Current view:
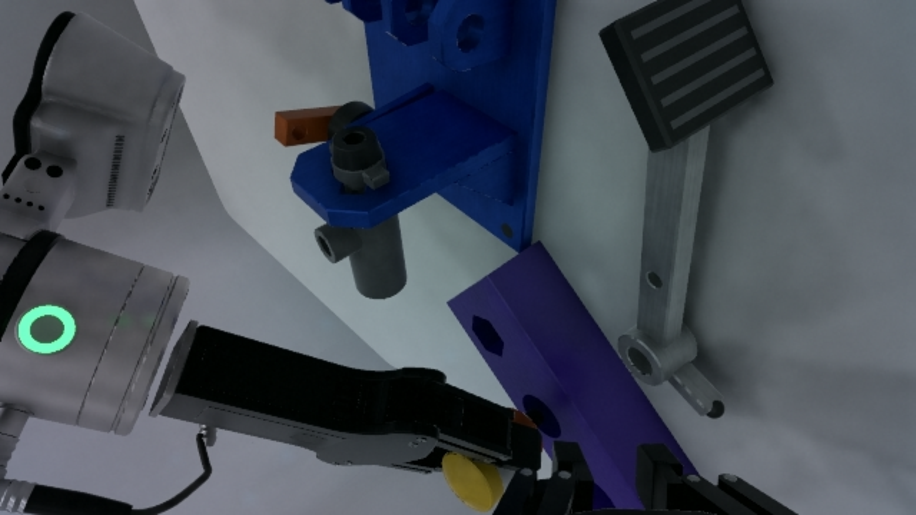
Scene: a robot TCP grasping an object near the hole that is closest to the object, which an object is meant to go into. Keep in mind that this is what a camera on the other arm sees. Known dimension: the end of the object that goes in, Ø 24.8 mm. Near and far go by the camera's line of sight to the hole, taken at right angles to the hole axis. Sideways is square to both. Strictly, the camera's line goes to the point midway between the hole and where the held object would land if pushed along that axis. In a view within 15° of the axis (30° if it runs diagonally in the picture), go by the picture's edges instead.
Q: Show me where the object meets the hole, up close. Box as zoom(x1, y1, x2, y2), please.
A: zoom(400, 315, 600, 515)
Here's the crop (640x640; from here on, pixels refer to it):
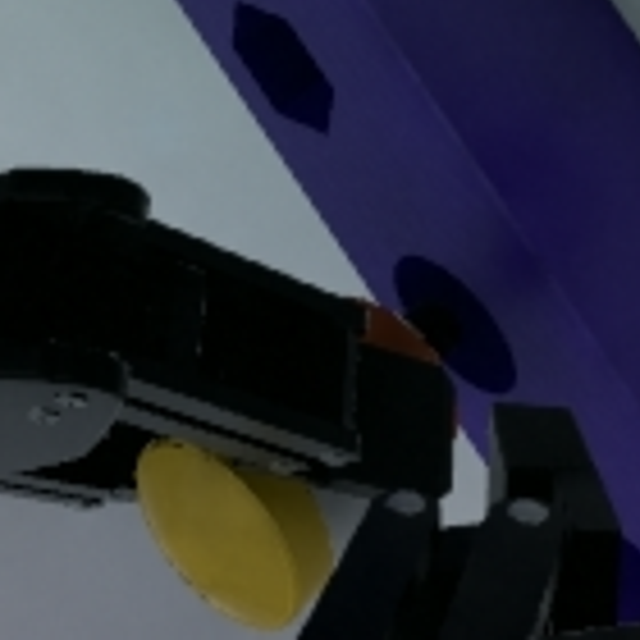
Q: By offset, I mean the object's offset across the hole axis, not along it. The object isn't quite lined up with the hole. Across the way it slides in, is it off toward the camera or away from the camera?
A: toward
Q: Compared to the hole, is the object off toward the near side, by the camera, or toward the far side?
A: Toward the near side, 9.8 mm.
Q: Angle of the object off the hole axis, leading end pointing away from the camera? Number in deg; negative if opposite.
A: 13.0
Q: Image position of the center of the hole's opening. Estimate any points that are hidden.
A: (453,325)
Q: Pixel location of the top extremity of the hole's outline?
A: (398,259)
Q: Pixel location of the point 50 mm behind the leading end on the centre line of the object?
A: (222,529)
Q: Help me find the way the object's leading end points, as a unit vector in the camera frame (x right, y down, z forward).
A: [0.67, -0.38, 0.64]
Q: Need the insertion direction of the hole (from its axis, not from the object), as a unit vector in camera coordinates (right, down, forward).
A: [0.75, -0.48, 0.46]
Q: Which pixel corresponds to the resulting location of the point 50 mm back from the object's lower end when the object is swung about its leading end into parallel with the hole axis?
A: (190,539)
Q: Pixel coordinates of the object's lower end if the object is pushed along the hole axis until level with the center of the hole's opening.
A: (466,299)
